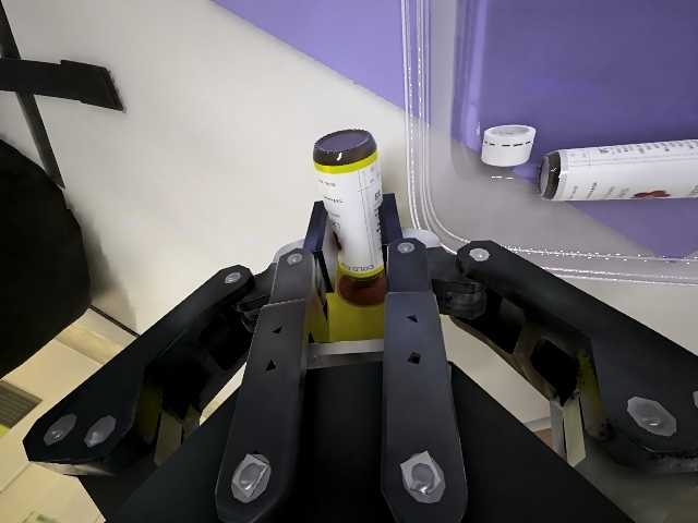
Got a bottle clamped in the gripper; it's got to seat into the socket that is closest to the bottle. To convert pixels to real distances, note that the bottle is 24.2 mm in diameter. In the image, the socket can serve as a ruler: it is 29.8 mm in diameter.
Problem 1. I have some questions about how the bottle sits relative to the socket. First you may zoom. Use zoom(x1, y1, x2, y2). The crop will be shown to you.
zoom(260, 60, 510, 310)
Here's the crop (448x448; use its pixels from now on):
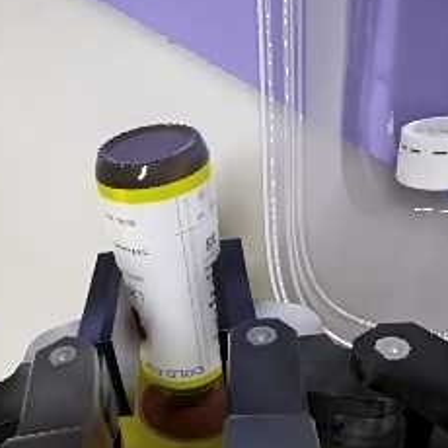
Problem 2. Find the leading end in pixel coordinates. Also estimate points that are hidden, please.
(190, 383)
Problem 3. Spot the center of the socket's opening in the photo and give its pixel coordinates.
(192, 401)
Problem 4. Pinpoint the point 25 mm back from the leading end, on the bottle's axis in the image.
(179, 317)
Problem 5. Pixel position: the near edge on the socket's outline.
(197, 438)
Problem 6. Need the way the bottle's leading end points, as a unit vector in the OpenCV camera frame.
[0.16, 0.72, 0.68]
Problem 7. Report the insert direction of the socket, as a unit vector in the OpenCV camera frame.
[0.14, 0.79, 0.60]
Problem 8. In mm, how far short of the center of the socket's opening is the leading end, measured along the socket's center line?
3 mm
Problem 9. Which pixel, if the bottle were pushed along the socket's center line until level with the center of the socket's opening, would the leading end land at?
(191, 392)
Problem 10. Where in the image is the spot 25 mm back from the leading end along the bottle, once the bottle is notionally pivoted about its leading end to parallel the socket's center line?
(180, 311)
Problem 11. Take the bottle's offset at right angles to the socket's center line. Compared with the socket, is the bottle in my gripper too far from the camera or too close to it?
It's too far from the camera.
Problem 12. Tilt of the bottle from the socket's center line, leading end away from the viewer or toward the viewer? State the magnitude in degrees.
6° away
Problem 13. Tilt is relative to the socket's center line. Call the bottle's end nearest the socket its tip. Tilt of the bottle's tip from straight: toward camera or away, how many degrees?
Away, 6°
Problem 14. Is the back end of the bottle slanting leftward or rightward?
It slants leftward.
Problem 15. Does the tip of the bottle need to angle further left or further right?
Further left
